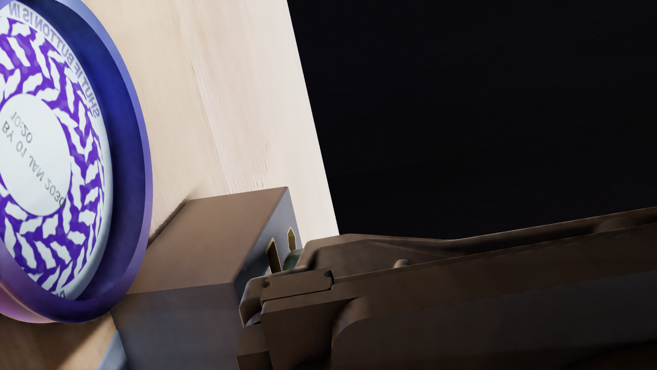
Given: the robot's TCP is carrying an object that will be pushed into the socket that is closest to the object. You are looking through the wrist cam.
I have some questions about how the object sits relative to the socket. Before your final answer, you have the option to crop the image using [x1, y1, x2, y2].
[180, 200, 320, 340]
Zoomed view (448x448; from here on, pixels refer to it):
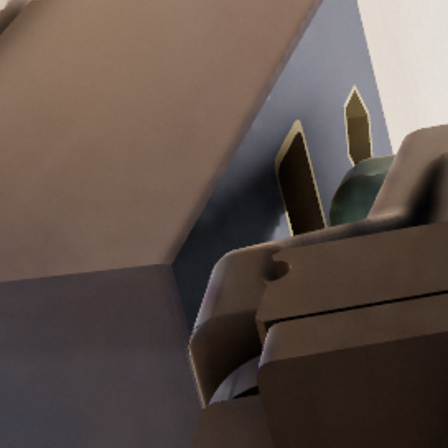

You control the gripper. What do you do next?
Roll the object 2.2° counterclockwise, as seen from its rear end. Shift the object 2.8 mm to the near side. Then slide it straight in.

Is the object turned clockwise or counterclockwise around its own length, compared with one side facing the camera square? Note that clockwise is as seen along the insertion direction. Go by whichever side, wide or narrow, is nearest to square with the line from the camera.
counterclockwise
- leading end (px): (339, 240)
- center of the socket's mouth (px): (310, 236)
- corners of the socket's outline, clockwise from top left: (300, 126), (343, 298), (322, 347), (276, 170)
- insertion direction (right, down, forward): [-0.97, 0.14, 0.21]
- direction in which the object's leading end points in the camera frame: [-0.97, 0.15, 0.21]
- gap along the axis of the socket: 1.5 mm
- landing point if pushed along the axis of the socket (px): (321, 242)
